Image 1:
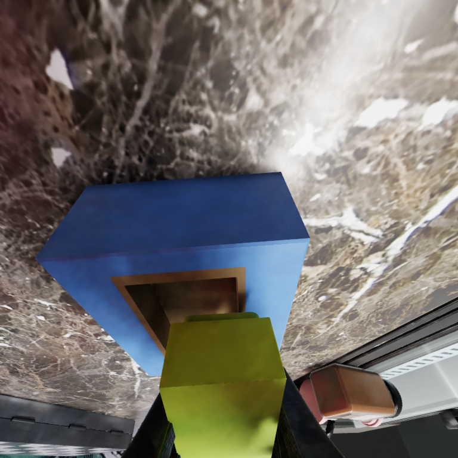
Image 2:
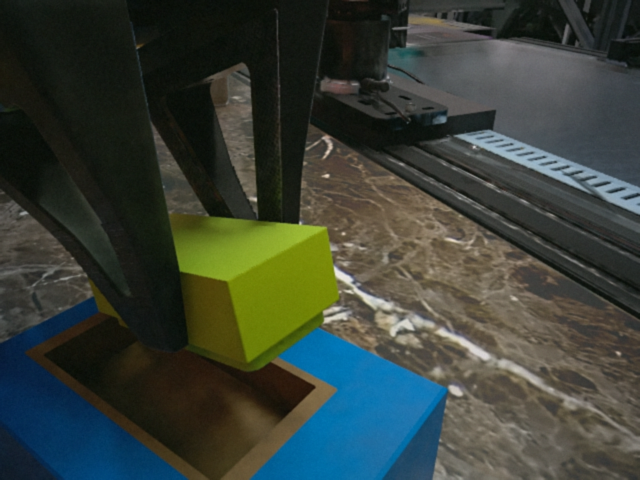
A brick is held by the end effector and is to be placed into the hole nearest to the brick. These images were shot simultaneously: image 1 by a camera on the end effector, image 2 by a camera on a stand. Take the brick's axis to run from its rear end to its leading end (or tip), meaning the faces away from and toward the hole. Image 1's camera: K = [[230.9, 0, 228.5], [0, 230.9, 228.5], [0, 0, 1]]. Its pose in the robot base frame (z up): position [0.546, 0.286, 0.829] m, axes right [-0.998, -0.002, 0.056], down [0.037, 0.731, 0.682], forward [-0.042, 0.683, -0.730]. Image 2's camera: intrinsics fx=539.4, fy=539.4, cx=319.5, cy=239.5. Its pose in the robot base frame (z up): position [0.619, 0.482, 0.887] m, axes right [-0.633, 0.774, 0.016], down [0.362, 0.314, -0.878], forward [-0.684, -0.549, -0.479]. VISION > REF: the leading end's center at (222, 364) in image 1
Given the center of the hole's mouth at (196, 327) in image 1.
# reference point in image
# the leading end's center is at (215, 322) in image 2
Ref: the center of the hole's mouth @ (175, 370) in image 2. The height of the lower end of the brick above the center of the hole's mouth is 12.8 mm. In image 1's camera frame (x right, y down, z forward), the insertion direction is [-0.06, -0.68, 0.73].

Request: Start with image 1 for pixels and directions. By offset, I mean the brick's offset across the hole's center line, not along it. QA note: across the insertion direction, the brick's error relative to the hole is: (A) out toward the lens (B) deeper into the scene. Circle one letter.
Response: B
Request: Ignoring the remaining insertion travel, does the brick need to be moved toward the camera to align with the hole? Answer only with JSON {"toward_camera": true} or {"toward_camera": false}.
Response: {"toward_camera": true}
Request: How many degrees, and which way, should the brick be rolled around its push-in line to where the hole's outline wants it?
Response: 3° counterclockwise.
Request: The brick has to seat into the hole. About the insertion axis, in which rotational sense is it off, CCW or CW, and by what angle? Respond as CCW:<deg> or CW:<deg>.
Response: CW:3
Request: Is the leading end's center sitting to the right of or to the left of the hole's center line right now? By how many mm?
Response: Right, 10.8 mm
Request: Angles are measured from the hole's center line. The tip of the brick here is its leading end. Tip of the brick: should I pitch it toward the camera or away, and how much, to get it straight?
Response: Toward, 15°
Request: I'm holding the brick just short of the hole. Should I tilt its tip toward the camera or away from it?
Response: Toward the camera.
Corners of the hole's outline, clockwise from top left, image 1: (123, 285), (237, 276), (240, 353), (171, 358)
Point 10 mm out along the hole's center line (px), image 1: (195, 353)
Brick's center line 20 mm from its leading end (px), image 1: (225, 425)
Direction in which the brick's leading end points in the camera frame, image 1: [-0.06, -0.48, 0.88]
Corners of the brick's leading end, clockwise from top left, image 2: (115, 324), (190, 286), (330, 319), (252, 375)
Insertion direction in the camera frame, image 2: [-0.02, 0.88, 0.48]
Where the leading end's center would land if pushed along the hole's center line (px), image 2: (218, 359)
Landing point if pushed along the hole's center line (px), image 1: (221, 332)
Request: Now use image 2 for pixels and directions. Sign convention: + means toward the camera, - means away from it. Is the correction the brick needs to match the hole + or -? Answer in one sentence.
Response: The correction is +.
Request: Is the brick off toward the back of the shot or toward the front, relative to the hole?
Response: Toward the back
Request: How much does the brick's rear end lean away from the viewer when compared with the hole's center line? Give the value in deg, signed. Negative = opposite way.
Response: 12
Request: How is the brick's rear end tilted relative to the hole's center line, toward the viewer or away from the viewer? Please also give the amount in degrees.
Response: Away, 12°
